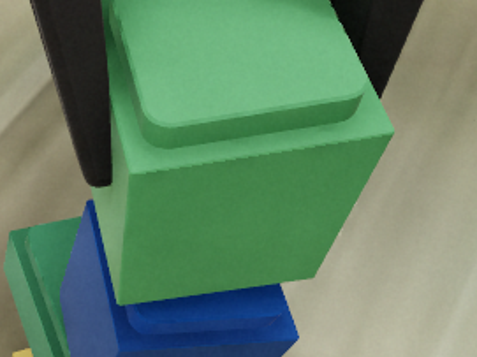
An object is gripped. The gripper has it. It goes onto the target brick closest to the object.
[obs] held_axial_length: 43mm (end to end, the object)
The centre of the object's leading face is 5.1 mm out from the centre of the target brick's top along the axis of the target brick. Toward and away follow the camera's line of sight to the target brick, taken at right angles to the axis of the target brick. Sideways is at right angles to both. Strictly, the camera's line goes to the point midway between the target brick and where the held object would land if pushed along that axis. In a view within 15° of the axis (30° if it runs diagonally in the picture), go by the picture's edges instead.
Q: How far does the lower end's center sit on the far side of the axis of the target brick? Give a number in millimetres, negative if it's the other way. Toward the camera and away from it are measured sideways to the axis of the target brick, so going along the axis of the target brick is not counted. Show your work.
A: Lower end at (190, 213), target brick at (195, 251)
Gap along the axis ≈ 5.1 mm
Pushed straight on, it lands at (182, 229)
Its miss has a component of 14.1 px away from the camera
Scale that way ≈ 4.53 px/mm
Offset = 14.1 / 4.53 = 3.1 mm
So: +3.1

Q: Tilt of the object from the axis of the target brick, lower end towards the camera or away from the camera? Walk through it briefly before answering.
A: Lower end at (190, 213)
30 mm back along its center line: (215, 100)
If it were straight, that would be at (251, 94)
The difference has a component of 16.6 px towards the camera
At about 5.09 px/mm, that's 16.6 / 5.09 = 3.3 mm
Its upper end leans asin(3.3 / 30) = 6° that way, so its lower end points away from the camera
So: Away

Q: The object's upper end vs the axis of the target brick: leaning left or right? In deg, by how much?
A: 7° left

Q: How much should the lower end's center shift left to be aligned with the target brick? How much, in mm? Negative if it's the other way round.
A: -3.8
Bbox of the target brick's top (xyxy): [106, 187, 293, 324]
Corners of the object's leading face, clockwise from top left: (83, 156), (256, 128), (314, 280), (117, 308)
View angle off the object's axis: 33°
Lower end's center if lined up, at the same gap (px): (204, 236)
